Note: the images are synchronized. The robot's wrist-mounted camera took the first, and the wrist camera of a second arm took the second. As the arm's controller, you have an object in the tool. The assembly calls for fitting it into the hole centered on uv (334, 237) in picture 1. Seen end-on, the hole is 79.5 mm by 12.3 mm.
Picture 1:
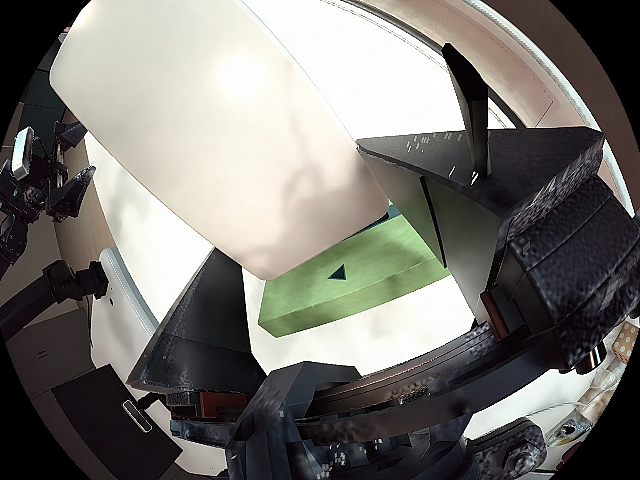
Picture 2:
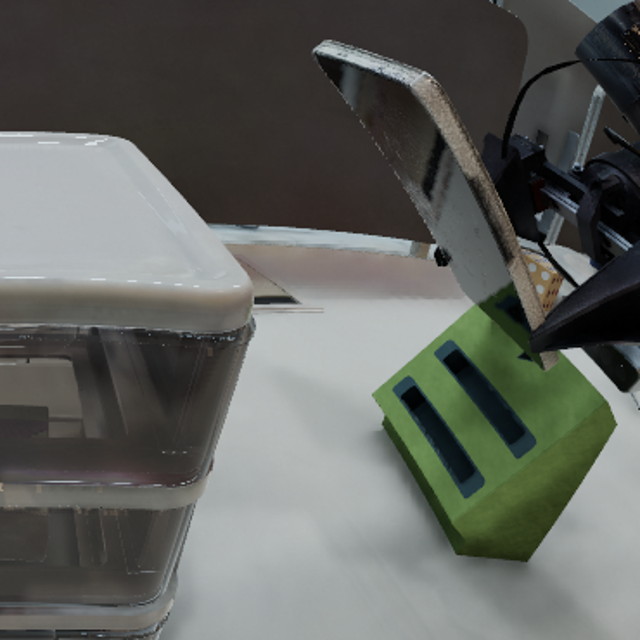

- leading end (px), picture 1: [324, 245]
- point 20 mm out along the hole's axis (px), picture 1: [320, 215]
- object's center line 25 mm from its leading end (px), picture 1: [292, 213]
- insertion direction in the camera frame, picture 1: [0.48, 0.71, 0.52]
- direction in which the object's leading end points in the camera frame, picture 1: [0.57, 0.58, 0.58]
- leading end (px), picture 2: [510, 326]
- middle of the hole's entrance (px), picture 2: [482, 393]
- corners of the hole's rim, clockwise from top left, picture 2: [442, 360], [456, 347], [527, 432], [510, 446]
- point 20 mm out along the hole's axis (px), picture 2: [467, 370]
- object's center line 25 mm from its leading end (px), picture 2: [496, 294]
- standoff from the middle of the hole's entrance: 21.8 mm
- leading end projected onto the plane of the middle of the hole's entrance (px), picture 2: [526, 352]
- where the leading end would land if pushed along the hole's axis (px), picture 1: [342, 272]
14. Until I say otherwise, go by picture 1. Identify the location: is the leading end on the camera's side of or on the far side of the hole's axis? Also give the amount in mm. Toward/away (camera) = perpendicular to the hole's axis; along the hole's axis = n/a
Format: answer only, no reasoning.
34.9 mm to the camera's side
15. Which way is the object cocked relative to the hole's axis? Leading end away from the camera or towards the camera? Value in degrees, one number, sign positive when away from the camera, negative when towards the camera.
+4.9
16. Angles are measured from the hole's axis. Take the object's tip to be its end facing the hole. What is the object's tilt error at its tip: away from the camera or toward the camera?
The tip is off by 4.9° away from the camera.
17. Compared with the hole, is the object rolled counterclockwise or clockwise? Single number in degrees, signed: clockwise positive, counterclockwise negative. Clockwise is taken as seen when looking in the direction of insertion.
-2.1
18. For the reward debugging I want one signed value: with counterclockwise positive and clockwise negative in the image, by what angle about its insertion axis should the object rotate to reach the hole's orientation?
-2.1°
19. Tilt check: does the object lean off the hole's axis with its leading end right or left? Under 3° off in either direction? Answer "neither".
right
